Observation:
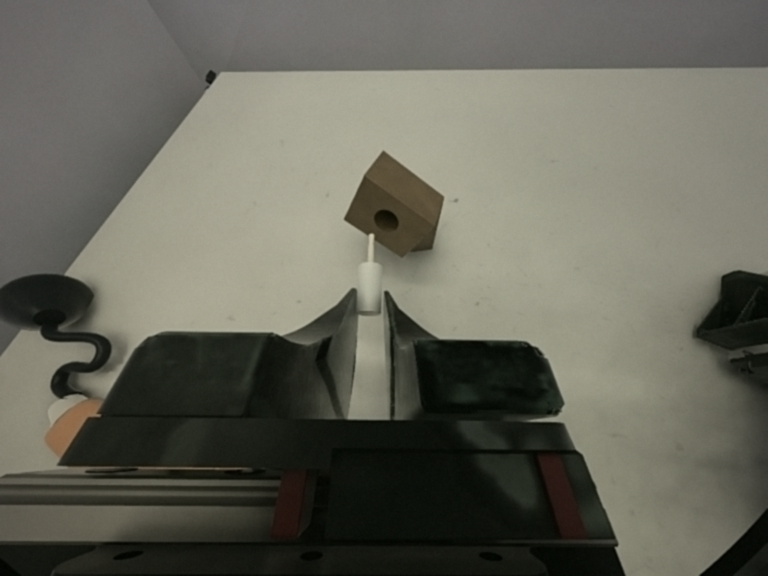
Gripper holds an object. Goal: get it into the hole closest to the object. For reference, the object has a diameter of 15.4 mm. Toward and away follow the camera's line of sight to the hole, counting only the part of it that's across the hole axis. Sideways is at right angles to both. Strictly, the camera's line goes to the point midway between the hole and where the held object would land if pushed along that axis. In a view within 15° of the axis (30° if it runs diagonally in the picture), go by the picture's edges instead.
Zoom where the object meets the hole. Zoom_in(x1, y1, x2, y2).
zoom_in(260, 160, 420, 320)
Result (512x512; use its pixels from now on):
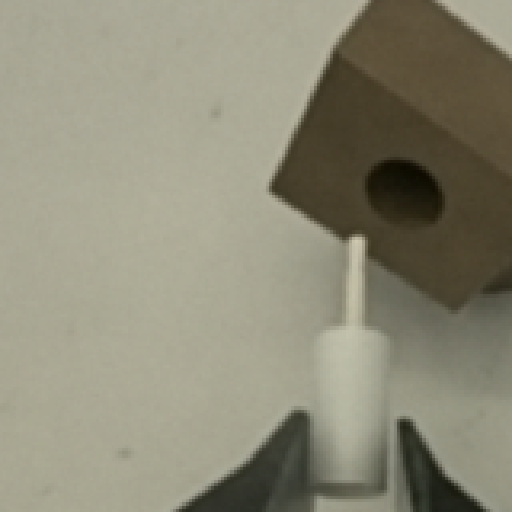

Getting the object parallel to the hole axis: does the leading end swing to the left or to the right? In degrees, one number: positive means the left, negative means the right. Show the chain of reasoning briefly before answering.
Leading end at (357, 236)
50 mm back along its center line: (348, 461)
If it were straight, that would be at (257, 413)
The difference has a component of 106.0 px to the right
At about 5.39 px/mm, that's 106.0 / 5.39 = 19.7 mm
Its rear end leans asin(19.7 / 50) = 23° that way, so its leading end points to the left
Answer: -23

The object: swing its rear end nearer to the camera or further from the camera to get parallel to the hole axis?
Nearer

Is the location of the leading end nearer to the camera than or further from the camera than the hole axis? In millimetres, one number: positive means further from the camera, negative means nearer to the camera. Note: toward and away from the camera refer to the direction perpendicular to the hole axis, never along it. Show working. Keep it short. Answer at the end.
Leading end at (357, 236), hole at (404, 195)
Gap along the axis ≈ 20.6 mm
Pushed straight in, it lands at (388, 181)
Its miss has a component of 4.5 px nearer to the camera
Scale that way ≈ 3.37 px/mm
Offset = 4.5 / 3.37 = 1.3 mm
Answer: -1.3

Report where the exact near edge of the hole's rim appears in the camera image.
(421, 165)

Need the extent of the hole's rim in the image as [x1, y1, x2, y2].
[364, 158, 444, 230]

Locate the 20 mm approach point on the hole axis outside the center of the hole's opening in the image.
(375, 250)

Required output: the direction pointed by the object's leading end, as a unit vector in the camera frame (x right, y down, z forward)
[0.01, -0.95, 0.31]

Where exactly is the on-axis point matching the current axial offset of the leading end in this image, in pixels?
(374, 251)
